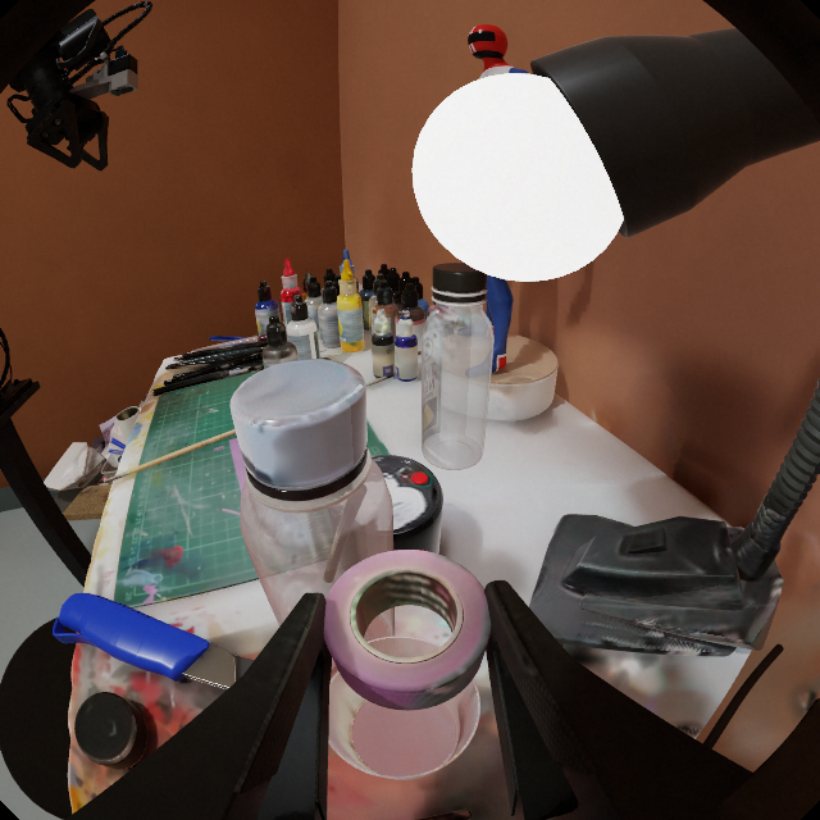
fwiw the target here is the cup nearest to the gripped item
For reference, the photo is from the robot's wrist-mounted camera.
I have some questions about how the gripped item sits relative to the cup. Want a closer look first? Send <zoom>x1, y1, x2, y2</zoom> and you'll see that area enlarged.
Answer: <zoom>300, 490, 630, 820</zoom>
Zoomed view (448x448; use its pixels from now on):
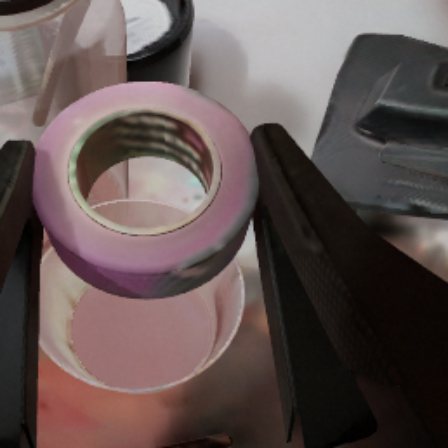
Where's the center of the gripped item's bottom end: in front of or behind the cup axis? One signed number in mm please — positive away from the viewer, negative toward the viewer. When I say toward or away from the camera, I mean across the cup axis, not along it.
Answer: 9.7
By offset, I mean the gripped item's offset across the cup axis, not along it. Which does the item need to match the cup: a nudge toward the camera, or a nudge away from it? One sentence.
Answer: It needs a nudge toward the camera.
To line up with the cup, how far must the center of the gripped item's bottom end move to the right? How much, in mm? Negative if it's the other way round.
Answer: -4.8
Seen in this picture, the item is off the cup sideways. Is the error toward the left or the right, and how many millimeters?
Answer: Toward the right, 4.8 mm
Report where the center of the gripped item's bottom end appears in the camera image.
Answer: [147, 206]
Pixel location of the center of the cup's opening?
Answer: [133, 290]
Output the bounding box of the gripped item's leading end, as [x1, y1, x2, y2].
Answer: [44, 126, 249, 299]
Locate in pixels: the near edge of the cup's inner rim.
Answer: [143, 389]
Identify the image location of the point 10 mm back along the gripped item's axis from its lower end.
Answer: [145, 184]
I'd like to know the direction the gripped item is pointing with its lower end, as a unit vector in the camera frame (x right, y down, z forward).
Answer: [0.02, 0.86, 0.50]
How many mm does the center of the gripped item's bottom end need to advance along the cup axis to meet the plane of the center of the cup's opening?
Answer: 32.4 mm
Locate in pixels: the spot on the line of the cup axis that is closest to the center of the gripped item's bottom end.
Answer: [127, 249]
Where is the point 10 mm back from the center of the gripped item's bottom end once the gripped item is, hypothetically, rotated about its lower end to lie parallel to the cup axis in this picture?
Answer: [146, 185]
